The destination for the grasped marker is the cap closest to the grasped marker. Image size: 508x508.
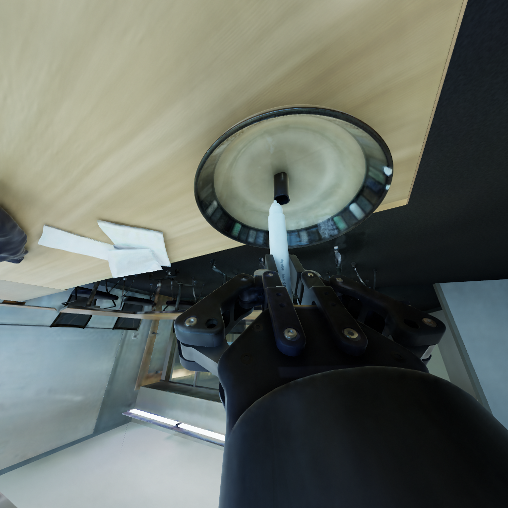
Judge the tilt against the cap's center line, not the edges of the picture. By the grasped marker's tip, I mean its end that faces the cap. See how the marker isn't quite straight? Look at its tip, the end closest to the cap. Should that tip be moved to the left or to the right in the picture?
Right
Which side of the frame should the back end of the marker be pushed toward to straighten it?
Left
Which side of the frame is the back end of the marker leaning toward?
Right
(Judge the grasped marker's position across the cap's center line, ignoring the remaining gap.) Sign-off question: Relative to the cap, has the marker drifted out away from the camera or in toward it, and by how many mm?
In toward the camera, 3.2 mm
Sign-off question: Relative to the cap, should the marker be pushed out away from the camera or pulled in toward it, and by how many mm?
Out away from the camera, 3.2 mm
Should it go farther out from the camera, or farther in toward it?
Farther out from the camera, 3.2 mm.
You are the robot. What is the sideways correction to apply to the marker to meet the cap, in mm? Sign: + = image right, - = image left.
+7.6 mm
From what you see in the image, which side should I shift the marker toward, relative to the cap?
The right
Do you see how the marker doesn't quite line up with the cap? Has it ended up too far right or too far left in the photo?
It's ended up too far left.
